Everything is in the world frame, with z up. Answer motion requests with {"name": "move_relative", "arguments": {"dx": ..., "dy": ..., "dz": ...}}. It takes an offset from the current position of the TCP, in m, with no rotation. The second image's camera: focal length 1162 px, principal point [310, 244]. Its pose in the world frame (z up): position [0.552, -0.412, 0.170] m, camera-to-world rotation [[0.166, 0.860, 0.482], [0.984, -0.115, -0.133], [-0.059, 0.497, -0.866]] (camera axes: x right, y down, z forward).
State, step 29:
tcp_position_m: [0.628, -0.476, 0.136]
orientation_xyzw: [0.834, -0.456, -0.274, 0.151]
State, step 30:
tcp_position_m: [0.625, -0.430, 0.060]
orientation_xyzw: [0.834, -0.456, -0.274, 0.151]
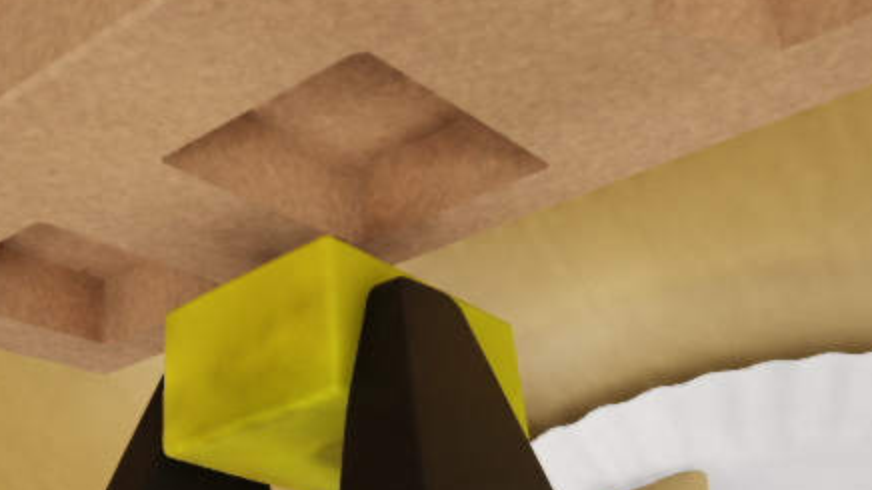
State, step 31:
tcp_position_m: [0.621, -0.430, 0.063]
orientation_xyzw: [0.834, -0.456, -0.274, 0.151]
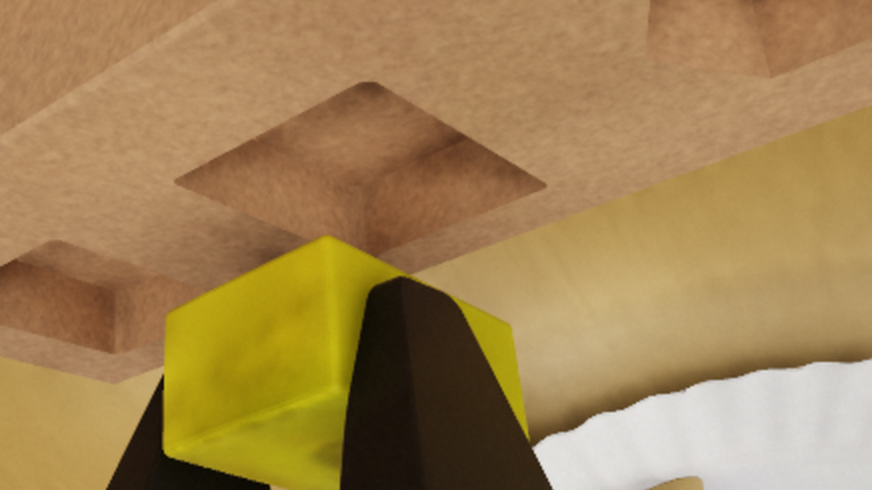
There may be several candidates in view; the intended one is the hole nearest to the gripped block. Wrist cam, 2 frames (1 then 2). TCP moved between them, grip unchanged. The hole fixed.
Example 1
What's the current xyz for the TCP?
[0.621, -0.430, 0.063]
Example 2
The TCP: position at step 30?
[0.625, -0.430, 0.060]
